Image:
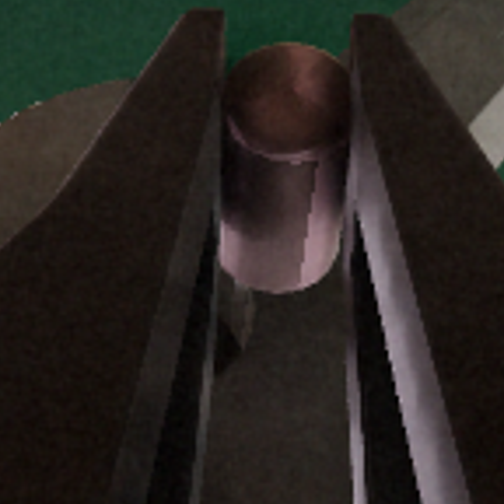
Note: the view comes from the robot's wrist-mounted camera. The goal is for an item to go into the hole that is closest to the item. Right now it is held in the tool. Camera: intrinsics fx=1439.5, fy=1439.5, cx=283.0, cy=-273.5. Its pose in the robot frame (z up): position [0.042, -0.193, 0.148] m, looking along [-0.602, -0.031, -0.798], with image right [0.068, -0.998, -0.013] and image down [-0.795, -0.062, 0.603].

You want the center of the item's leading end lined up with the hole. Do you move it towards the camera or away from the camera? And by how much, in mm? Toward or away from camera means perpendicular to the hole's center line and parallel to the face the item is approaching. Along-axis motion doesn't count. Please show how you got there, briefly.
Leading end at (274, 238), hole at (167, 306)
Gap along the axis ≈ 12.7 mm
Pushed straight in, it lands at (262, 320)
Its miss has a component of 3.8 px towards the camera
Scale that way ≈ 10.34 px/mm
Offset = 3.8 / 10.34 = 0.4 mm
Answer: Away, 0.4 mm

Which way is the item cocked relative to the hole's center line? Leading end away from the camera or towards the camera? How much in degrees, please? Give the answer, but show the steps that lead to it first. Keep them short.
If it were straight, the item would be seen about 34° from end-on
It's seen about 35° from end-on
Its back end leans 35 - 34 = 1° away from the camera, so its leading end points towards the camera
Answer: Towards, 1 deg

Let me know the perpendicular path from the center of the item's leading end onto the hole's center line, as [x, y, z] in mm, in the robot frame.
[0.2, 8.6, -0.8]

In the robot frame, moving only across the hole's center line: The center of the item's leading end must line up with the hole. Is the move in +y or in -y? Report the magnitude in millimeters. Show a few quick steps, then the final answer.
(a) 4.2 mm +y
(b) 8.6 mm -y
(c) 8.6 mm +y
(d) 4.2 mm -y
Move right ≈ -8.6 mm, along [-0.02, -1.00, 0.05]
Move away from the camera ≈ 0.4 mm, along [0.00, -0.05, -1.00]
y: -8.6 × -1.0 + 0.4 × -0.05 = 8.6 mm
Answer: c

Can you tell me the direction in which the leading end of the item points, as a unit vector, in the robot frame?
[-1.00, 0.01, 0.03]

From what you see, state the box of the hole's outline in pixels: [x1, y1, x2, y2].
[80, 230, 253, 390]

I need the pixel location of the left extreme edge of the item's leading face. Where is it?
(209, 231)

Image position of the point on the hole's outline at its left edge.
(80, 297)

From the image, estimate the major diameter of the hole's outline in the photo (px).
174 px

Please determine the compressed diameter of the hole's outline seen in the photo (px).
159 px

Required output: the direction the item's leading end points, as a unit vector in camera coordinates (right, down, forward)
[-0.08, 0.81, 0.58]

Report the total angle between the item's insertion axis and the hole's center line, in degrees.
2 deg
